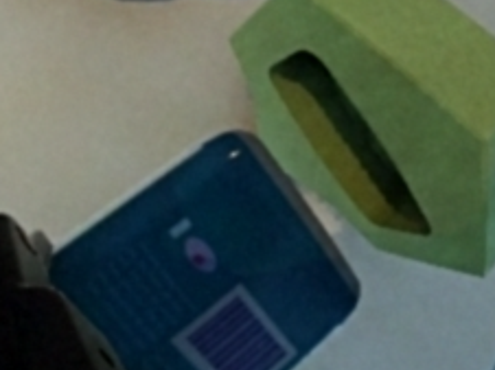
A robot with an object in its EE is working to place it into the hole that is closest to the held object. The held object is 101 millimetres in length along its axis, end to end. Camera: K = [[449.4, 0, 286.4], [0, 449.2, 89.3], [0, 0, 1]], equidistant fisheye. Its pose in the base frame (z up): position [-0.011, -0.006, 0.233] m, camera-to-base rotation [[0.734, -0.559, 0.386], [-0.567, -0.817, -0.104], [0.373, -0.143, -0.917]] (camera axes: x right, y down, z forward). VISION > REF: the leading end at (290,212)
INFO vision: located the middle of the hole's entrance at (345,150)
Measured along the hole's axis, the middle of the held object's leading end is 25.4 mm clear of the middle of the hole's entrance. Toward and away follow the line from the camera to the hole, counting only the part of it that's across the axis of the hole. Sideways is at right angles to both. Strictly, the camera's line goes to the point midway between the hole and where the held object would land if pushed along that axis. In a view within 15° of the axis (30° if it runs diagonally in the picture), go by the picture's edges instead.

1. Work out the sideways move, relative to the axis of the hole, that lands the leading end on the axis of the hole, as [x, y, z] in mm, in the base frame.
[0.0, 1.4, -4.1]
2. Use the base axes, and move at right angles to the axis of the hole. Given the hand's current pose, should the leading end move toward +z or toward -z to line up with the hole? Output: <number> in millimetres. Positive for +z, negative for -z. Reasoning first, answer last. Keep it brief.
Move toward the bottom of the picture ≈ -2.6 mm, along [0.00, -0.95, 0.32]
Move away from the viewer ≈ 3.4 mm, along [0.00, -0.32, -0.95]
z: -2.6 × 0.32 + 3.4 × -0.95 = -4.1 mm
Answer: -4.1
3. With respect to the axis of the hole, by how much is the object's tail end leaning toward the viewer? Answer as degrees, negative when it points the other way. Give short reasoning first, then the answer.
If it were straight, the object would be seen about 77° from end-on
It's seen about 72° from end-on
Its tail end leans 77 - 72 = 5° toward the viewer, so its leading end points away from the viewer
Answer: 5
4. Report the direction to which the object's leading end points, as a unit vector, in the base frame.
[1.00, -0.03, -0.08]
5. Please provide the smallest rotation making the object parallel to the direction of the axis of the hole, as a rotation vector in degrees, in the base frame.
[0, -5, 2]
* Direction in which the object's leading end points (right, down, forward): [0.72, -0.52, 0.46]
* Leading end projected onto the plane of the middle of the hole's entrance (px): (355,154)
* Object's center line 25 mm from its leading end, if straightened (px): (219,272)
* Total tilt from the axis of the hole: 5 degrees
